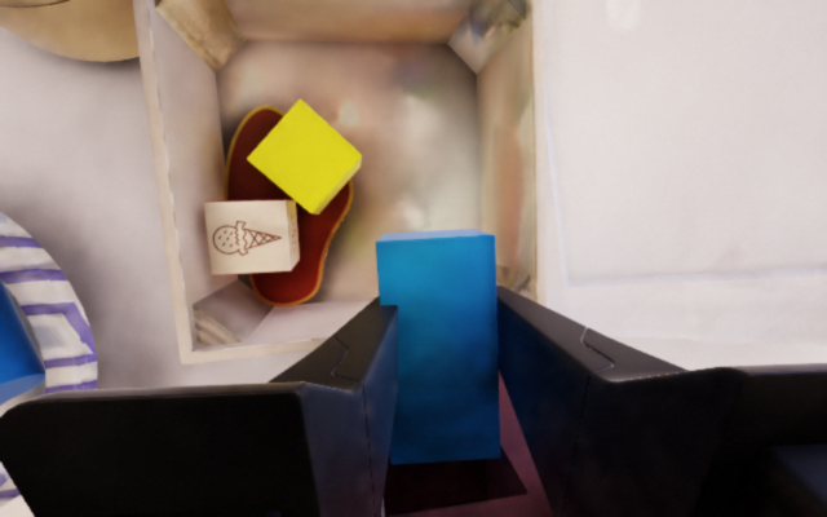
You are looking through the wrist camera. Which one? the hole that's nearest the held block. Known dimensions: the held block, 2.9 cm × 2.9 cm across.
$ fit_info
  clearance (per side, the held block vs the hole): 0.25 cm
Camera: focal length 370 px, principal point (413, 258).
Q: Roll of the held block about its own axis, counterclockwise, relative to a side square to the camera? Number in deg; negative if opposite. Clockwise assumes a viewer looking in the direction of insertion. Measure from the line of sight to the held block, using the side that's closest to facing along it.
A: 3.7

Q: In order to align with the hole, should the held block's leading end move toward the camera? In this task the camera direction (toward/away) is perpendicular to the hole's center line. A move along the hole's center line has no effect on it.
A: yes

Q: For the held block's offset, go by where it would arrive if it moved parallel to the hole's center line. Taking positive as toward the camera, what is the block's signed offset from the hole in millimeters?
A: -11.4 mm
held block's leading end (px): (440, 429)
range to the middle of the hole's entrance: 11.3 cm
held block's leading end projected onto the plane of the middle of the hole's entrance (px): (440, 431)
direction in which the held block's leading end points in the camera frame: [0.05, 0.99, 0.13]

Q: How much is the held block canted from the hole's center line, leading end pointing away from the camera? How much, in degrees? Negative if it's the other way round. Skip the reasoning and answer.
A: 0.5

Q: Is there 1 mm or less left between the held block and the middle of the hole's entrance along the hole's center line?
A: yes

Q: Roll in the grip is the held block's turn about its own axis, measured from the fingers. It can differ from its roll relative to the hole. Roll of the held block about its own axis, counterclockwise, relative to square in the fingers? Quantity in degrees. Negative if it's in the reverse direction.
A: -0.1
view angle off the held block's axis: 57.3°
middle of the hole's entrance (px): (441, 456)
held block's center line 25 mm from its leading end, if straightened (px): (435, 349)
